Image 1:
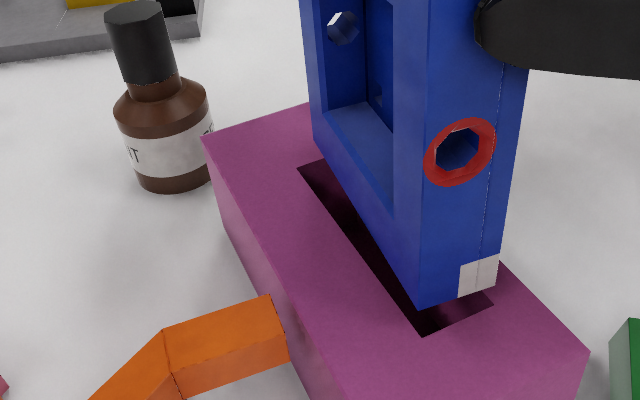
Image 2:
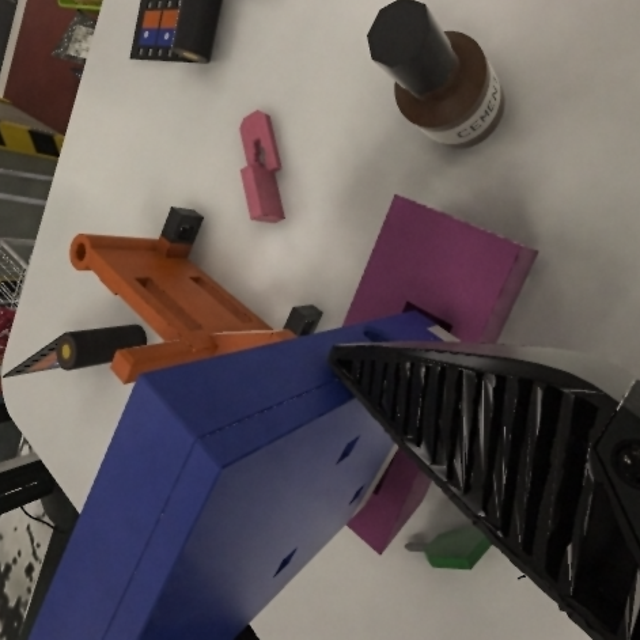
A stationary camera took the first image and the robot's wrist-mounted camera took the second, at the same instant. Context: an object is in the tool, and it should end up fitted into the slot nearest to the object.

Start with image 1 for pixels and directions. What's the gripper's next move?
Twist the object 6° counterclockwise, as seen from its rear end. Move the object 0.28 cm left and 0.15 cm to the near side. Then push it straight in.
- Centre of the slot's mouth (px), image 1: (380,226)
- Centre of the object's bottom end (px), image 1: (389,201)
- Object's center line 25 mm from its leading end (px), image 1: (389,125)
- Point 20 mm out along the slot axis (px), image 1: (378,170)
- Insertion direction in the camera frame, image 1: [0.09, 0.76, 0.64]
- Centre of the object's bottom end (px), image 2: (389,409)
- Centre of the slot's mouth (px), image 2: (391,399)
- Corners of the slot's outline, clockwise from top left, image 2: (406,300), (453,325), (377,496), (337,464)
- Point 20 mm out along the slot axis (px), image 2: (367,414)
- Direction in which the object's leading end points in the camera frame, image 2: [0.46, 0.04, 0.89]
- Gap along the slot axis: 0.80 cm
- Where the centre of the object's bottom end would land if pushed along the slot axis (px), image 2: (398,403)
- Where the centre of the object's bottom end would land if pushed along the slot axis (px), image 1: (390,222)
